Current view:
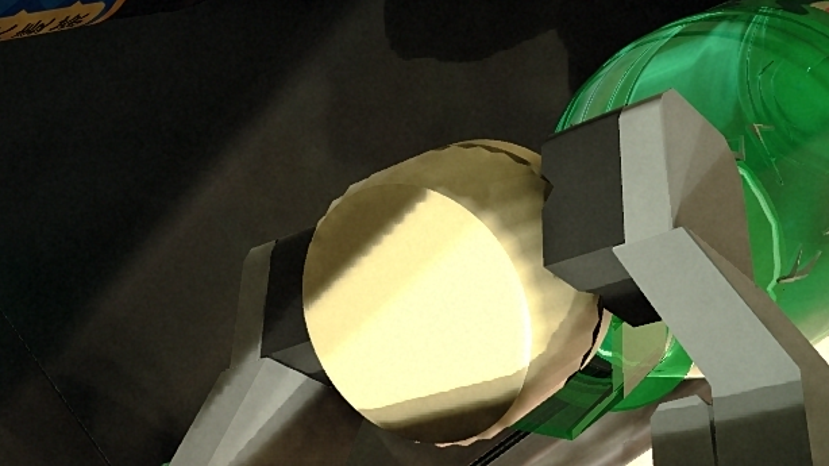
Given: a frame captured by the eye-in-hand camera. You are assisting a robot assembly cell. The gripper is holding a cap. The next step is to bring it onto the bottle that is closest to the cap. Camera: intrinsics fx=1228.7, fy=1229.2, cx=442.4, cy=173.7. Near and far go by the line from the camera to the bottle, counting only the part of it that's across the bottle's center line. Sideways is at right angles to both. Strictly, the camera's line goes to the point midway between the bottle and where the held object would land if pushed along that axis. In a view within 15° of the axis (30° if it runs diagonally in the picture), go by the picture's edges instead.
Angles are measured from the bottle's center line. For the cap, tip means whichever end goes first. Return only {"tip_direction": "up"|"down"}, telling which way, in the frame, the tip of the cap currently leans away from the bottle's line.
{"tip_direction": "down"}

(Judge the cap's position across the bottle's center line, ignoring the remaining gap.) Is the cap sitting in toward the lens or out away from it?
in

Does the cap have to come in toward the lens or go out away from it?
out

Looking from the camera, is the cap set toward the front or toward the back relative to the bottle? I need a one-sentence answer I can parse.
It is set toward the front.

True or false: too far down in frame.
False
